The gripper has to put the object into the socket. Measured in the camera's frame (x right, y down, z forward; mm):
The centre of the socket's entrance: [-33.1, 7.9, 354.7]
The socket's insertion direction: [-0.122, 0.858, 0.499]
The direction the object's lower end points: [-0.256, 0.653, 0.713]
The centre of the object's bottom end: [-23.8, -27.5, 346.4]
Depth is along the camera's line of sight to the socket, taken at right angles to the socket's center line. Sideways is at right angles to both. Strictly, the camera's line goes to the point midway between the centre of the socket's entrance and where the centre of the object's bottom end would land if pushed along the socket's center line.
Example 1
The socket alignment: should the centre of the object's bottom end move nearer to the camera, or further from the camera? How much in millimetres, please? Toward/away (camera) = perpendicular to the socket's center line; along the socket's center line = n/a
Nearer, 11 mm

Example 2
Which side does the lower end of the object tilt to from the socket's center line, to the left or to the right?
Left

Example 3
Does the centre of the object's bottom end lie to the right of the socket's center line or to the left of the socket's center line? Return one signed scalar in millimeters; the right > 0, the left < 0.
5

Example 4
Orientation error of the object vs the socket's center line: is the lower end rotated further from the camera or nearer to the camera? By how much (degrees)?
Further, 17 degrees
